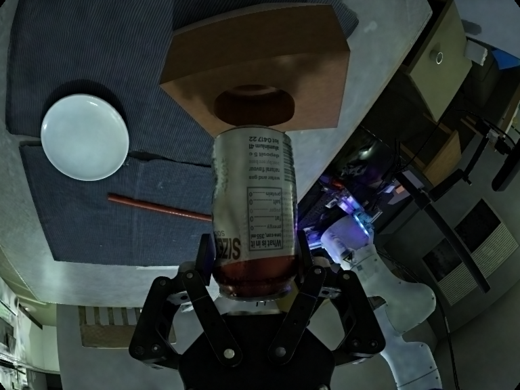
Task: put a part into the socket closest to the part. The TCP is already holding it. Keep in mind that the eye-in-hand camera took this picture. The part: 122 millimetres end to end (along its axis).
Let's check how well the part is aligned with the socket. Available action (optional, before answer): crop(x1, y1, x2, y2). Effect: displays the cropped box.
crop(100, 0, 420, 320)
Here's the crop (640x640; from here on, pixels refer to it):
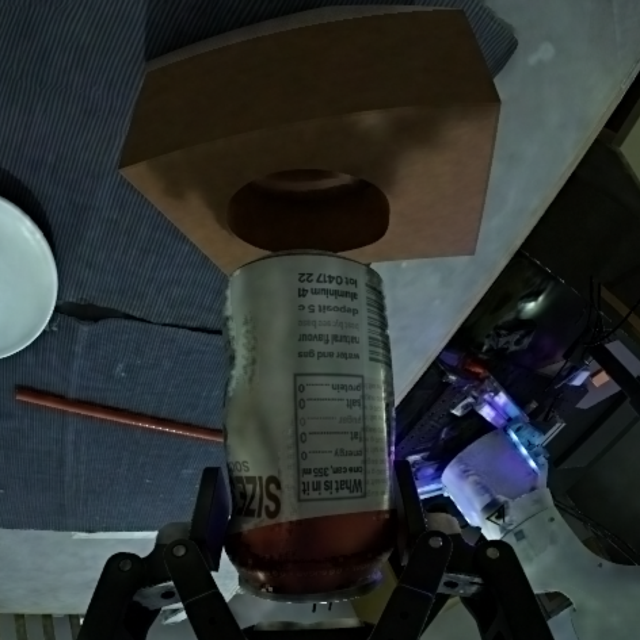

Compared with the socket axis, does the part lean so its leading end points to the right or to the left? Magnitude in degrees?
0°

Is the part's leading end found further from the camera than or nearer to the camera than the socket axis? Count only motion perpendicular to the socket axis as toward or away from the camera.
Further

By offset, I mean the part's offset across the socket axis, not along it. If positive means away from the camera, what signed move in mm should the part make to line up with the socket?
-7.3 mm

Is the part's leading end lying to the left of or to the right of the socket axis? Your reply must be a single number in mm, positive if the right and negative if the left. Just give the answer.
-1.4

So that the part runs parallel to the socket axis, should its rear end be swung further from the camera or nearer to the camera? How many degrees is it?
Nearer, 1°
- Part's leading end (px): [308, 276]
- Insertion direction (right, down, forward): [-0.02, -0.98, 0.18]
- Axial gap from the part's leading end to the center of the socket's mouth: 23.4 mm
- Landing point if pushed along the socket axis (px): [307, 228]
